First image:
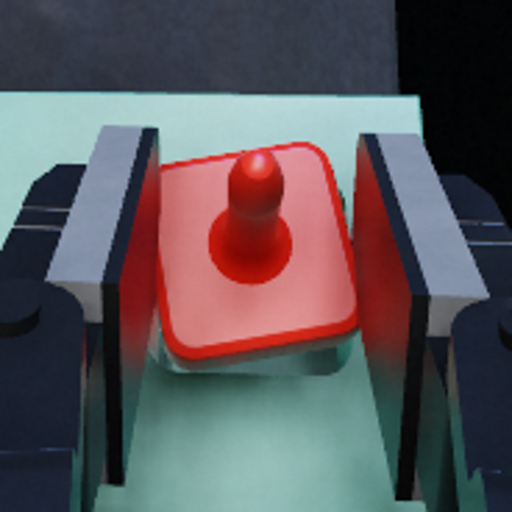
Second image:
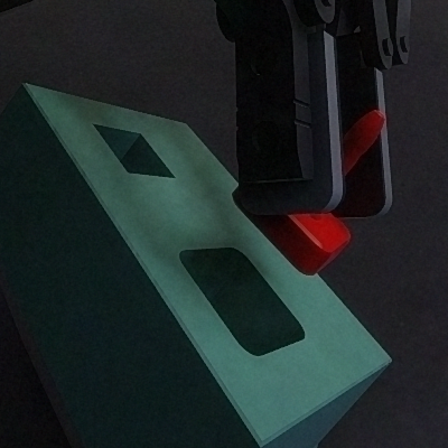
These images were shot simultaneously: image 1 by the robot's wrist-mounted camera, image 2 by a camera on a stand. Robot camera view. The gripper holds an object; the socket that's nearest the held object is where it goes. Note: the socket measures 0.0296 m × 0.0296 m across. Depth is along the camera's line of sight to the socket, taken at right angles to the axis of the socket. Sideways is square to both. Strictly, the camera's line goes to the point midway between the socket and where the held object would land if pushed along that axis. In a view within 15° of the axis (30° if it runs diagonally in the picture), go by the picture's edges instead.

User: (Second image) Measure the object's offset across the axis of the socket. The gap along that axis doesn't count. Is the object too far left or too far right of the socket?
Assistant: left

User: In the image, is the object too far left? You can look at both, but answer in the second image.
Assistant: Yes

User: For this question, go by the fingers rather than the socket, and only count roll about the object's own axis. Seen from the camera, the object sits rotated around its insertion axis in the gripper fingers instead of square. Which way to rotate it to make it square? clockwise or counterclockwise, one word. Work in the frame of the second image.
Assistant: clockwise

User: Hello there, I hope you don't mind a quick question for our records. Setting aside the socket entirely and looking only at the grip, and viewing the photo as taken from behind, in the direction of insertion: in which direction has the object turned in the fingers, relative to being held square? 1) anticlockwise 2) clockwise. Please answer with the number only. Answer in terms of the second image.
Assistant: 1

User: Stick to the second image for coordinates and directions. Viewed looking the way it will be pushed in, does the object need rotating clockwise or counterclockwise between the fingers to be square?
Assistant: clockwise

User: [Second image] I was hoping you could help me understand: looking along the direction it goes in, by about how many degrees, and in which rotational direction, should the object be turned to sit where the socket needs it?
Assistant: 11° clockwise

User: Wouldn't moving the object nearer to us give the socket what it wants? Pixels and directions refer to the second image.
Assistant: Yes

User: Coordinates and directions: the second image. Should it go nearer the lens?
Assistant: Yes
